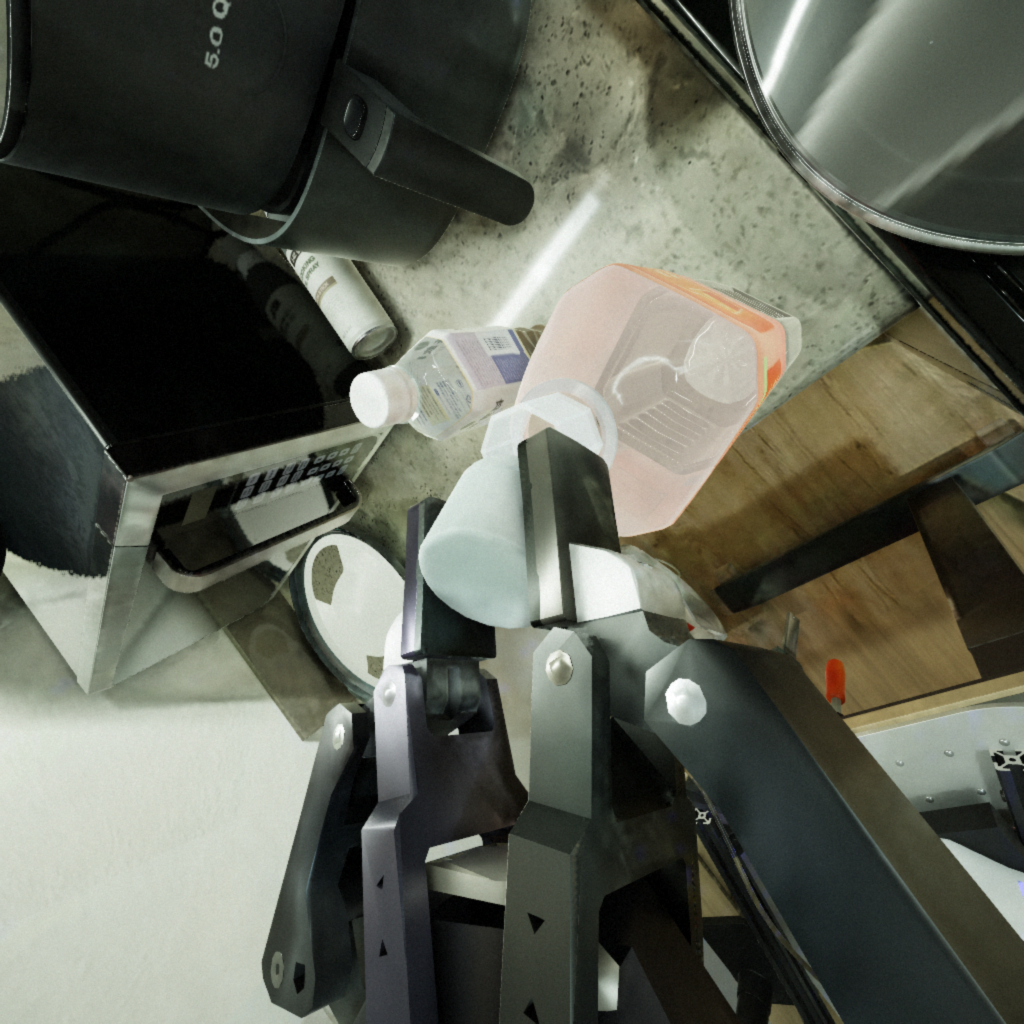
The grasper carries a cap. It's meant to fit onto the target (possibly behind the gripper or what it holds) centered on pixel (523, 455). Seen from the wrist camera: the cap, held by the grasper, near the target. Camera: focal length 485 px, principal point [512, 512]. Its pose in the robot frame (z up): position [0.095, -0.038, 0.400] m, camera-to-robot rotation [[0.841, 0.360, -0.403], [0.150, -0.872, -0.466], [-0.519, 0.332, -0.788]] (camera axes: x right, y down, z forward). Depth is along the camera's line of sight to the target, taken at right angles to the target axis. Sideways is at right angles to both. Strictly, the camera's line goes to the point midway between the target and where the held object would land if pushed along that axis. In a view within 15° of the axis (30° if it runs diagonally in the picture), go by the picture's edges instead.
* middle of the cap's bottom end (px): [519, 510]
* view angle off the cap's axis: 45 deg
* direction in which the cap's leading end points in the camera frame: [0.30, -0.65, 0.70]
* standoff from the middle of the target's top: 11.6 mm
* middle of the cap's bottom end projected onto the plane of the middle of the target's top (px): [542, 495]
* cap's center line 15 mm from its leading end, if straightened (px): [483, 533]
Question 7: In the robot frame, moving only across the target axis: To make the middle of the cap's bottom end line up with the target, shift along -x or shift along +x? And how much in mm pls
7.2 mm -x
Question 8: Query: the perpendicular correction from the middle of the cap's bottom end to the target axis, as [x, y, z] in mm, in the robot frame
[-7.2, 8.4, 0.0]
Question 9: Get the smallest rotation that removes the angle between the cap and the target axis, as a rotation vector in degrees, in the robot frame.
[-17, -15, 0]
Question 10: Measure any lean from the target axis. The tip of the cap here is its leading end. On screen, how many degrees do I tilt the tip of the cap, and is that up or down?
23°, down
